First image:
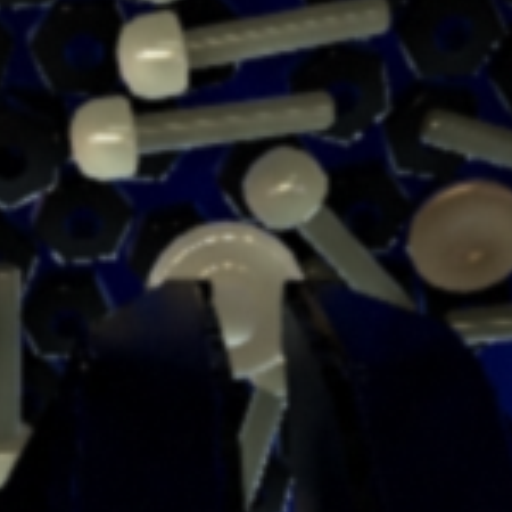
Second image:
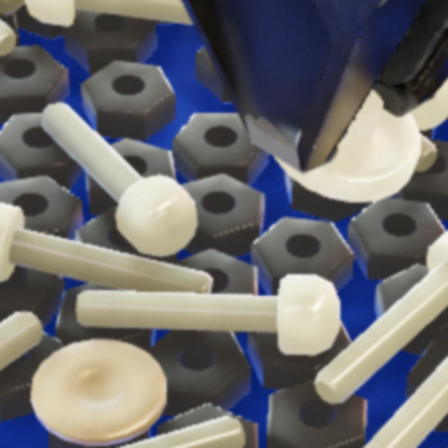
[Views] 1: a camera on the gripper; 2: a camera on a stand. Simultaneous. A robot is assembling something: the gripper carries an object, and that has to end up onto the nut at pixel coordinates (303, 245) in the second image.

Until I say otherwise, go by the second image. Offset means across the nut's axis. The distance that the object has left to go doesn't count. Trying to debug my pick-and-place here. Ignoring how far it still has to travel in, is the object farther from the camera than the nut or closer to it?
Closer

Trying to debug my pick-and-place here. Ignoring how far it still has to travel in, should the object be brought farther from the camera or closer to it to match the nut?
Farther

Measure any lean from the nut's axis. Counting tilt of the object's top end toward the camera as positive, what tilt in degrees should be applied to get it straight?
-6°

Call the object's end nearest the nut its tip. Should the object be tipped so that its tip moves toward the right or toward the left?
Its tip should move toward the right.

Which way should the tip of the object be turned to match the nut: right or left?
Right

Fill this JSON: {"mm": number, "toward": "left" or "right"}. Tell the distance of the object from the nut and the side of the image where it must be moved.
{"mm": 3, "toward": "left"}

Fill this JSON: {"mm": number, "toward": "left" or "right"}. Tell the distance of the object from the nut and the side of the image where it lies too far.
{"mm": 3, "toward": "right"}
